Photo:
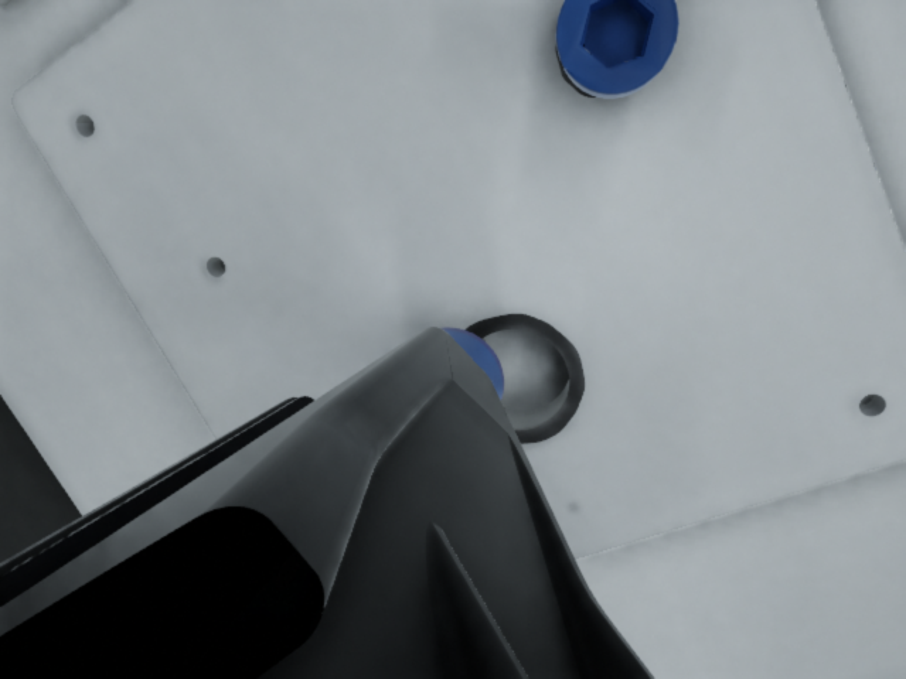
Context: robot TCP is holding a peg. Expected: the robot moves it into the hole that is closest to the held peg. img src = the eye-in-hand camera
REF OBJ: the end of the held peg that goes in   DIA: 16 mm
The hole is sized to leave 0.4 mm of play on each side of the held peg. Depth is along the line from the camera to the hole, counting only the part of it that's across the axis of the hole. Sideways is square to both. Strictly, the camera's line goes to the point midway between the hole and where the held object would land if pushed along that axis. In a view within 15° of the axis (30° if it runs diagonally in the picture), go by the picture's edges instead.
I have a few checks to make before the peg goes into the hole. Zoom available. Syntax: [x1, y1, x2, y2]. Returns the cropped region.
[350, 160, 680, 490]
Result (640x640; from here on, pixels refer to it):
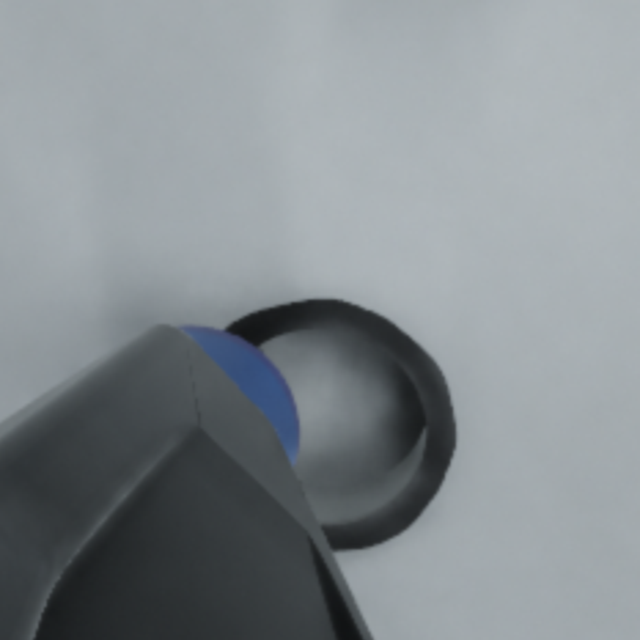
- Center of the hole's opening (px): (319, 429)
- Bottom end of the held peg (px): (197, 426)
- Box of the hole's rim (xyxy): [218, 329, 425, 525]
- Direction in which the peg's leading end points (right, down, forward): [0.22, -0.23, 0.95]
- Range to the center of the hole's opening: 10.2 cm
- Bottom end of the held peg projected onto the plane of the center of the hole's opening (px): (216, 392)
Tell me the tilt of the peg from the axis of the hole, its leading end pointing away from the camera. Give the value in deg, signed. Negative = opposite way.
3.2
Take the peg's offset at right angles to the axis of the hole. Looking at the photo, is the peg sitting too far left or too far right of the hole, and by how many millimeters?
Too far left, 9.0 mm
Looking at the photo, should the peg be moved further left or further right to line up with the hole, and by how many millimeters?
Further right, 9.0 mm
